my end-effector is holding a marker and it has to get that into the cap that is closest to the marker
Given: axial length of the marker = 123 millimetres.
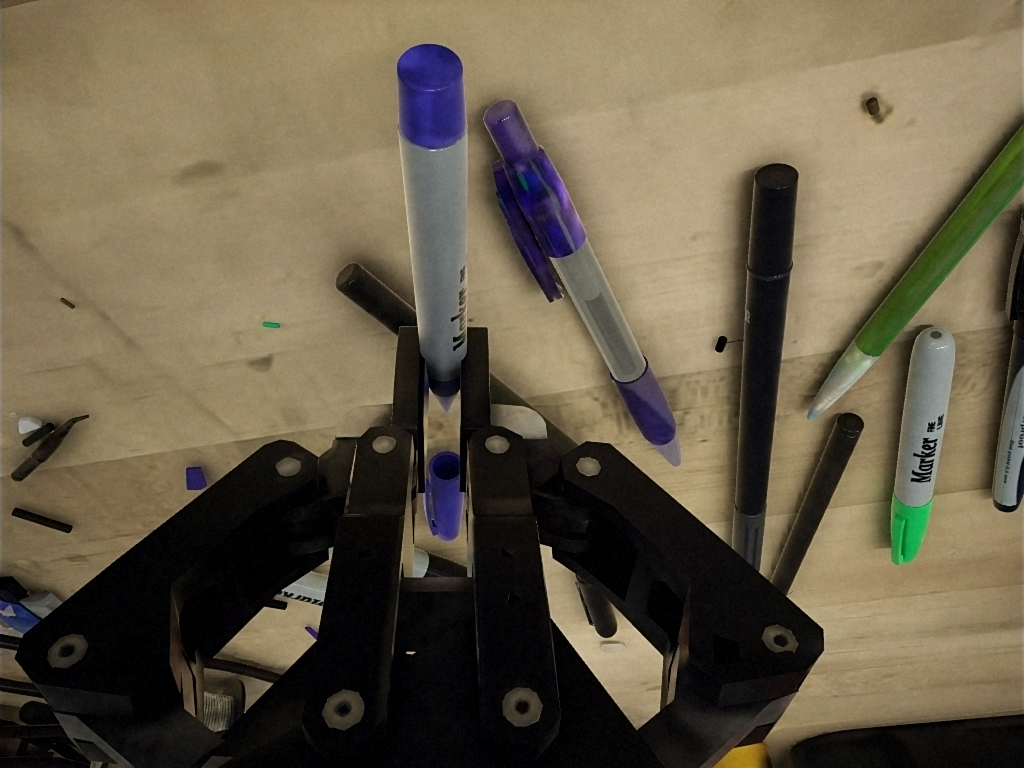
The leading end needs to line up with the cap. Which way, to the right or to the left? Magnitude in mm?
left, 0.3 mm
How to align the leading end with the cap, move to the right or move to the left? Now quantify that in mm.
left, 0.3 mm
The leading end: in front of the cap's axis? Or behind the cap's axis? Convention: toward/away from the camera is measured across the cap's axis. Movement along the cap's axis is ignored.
in front
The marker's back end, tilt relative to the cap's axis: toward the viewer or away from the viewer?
toward
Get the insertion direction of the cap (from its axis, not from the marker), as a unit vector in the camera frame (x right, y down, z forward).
[-0.06, 0.58, 0.81]
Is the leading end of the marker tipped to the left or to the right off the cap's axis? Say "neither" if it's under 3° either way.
neither
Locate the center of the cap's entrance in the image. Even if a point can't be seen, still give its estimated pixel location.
[446, 467]
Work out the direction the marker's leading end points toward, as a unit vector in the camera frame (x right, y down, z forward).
[-0.06, 0.42, 0.90]
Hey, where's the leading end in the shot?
[446, 411]
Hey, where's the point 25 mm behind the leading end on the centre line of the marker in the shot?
[444, 373]
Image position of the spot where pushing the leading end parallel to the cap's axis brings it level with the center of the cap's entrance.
[447, 472]
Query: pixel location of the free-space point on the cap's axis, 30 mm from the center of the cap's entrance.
[445, 416]
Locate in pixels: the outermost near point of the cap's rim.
[447, 479]
